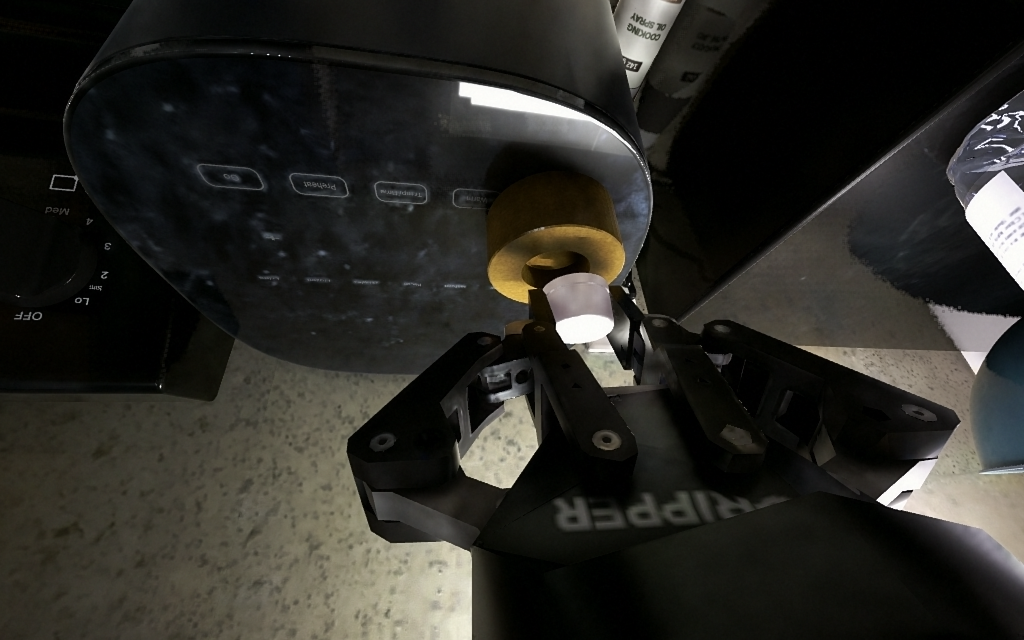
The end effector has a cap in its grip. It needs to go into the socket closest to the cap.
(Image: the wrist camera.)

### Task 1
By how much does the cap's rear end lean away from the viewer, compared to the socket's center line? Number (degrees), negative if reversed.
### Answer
1.2
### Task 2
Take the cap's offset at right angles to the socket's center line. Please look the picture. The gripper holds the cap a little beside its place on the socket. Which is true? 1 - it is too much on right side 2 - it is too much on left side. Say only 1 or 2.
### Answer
1
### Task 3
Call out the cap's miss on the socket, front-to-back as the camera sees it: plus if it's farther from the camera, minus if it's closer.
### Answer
+2.8 mm
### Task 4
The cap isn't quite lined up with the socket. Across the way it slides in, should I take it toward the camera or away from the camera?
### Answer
toward
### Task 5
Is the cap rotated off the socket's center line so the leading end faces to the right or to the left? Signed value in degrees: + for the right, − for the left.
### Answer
0.3
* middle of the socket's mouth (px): [555, 271]
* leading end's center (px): [574, 290]
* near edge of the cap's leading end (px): [572, 273]
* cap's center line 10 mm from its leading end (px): [577, 310]
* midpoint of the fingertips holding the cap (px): [572, 307]
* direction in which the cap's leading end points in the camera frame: [-0.05, -0.90, 0.44]
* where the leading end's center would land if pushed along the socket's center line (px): [571, 272]
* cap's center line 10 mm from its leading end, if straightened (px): [577, 310]
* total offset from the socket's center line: 7.7 mm
